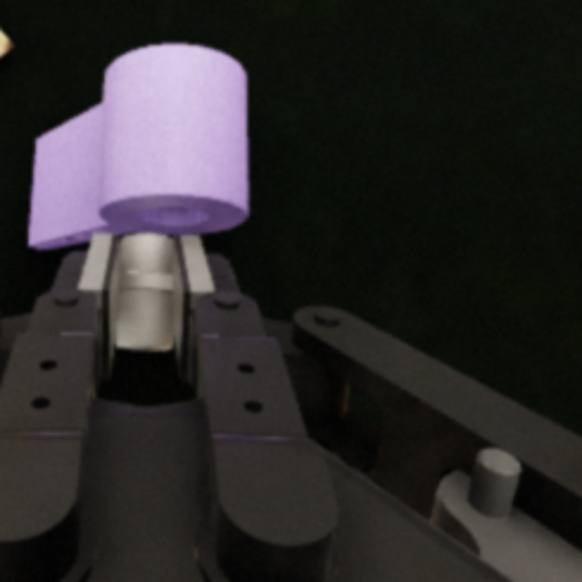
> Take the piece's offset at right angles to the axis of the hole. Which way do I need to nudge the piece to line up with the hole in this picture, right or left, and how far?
Right, 6.7 mm

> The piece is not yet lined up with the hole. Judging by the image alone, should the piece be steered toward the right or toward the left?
Toward the right

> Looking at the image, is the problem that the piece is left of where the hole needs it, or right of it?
It's left of it.
